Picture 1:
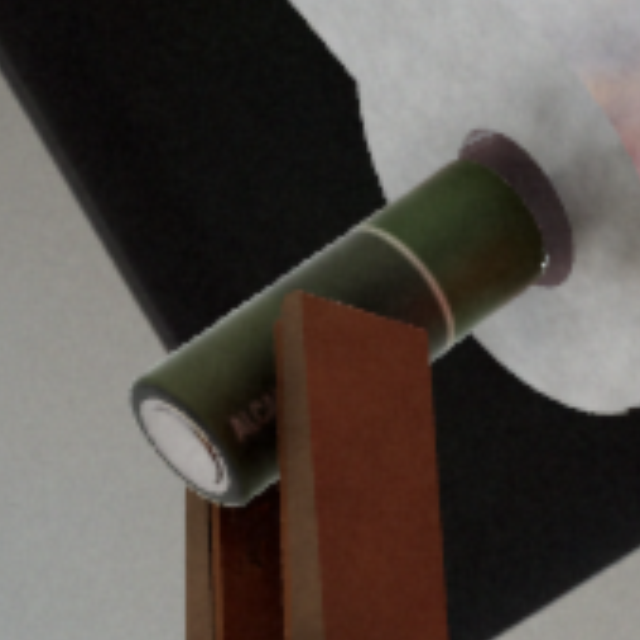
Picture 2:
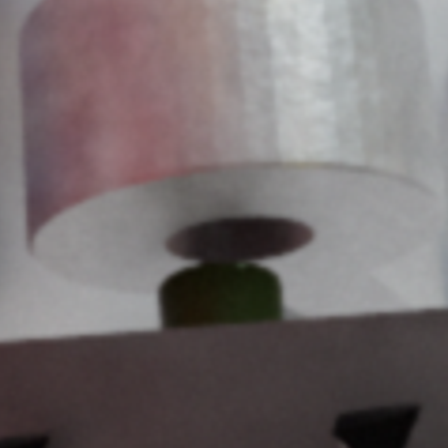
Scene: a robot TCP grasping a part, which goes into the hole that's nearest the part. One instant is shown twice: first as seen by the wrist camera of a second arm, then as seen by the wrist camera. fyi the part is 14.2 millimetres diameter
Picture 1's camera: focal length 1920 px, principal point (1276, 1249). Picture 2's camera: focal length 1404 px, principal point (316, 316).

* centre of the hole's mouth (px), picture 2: (239, 240)
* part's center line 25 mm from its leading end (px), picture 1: (354, 324)
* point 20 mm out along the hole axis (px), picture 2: (253, 410)
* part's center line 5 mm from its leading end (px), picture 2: (221, 312)

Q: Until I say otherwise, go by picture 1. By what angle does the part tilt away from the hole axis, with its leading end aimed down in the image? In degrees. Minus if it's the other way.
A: -6

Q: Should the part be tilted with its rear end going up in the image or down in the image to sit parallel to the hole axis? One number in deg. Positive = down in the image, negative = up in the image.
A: -6
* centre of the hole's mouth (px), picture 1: (516, 210)
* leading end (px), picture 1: (505, 214)
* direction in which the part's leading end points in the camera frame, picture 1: [0.47, -0.74, 0.48]
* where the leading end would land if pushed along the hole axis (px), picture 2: (216, 242)
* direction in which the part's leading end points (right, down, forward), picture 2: [-0.10, -0.93, 0.35]
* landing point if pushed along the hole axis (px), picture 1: (528, 203)
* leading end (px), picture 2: (218, 272)
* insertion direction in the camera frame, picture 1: [0.51, -0.66, 0.55]

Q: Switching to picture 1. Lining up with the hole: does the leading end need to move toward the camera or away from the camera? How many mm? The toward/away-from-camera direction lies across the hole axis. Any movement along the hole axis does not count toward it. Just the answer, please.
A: away, 2.7 mm
